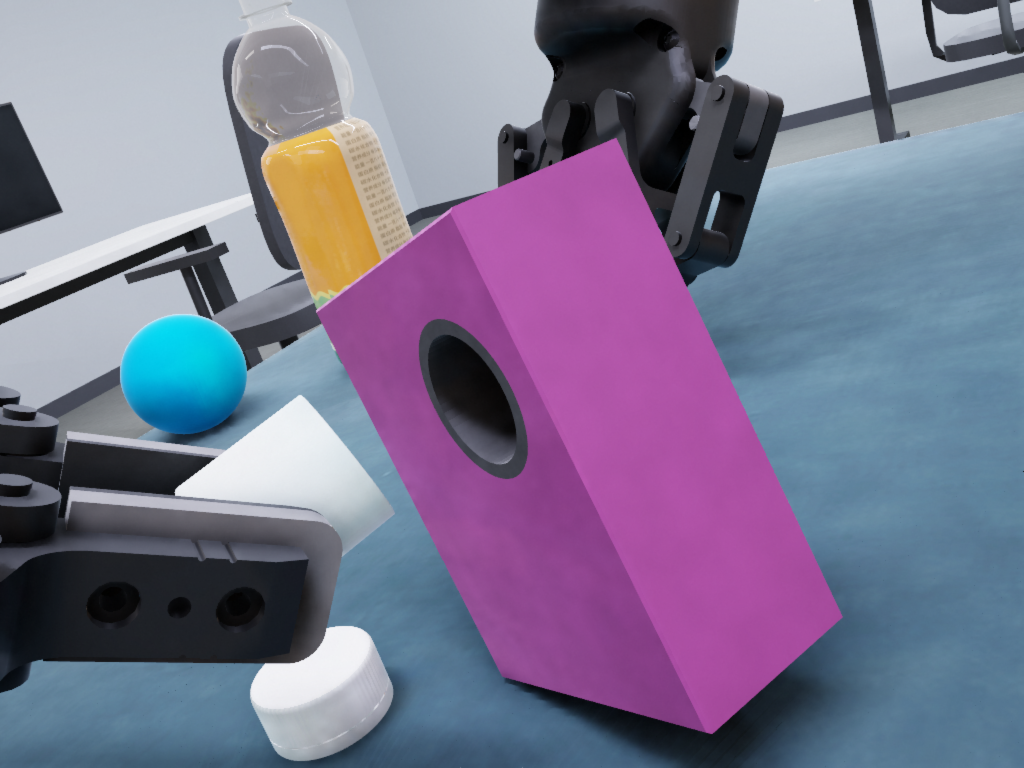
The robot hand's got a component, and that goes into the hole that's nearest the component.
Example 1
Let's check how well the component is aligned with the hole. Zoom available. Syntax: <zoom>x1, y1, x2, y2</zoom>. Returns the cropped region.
<zoom>200, 290, 530, 620</zoom>
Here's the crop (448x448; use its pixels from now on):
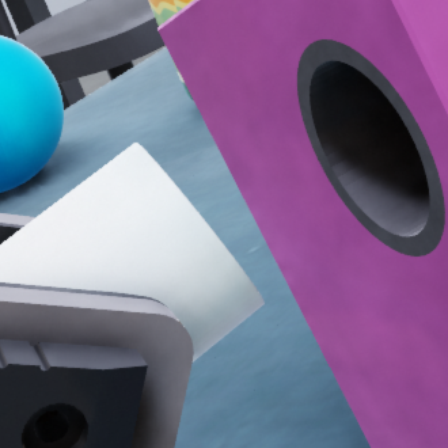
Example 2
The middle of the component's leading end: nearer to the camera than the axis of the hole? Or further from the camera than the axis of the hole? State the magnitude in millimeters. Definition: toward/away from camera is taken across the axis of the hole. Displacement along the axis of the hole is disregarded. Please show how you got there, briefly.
Leading end at [200, 222], hole at [367, 150]
Gap along the axis ≈ 25.4 mm
Pushed straight in, it lands at [365, 133]
Its miss has a component of 6.7 px nearer to the camera
Scale that way ≈ 3.32 px/mm
Offset = 6.7 / 3.32 = 2.0 mm
Final answer: nearer, 2.0 mm
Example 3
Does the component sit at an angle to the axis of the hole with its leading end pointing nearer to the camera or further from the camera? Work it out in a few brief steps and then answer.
If it were straight, the component would be seen about 72° from end-on
It's seen about 87° from end-on
Its back end leans 87 - 72 = 15° further from the camera, so its leading end points nearer to the camera
Final answer: nearer
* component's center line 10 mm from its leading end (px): [134, 275]
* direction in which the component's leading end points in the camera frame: [0.76, -0.61, 0.22]
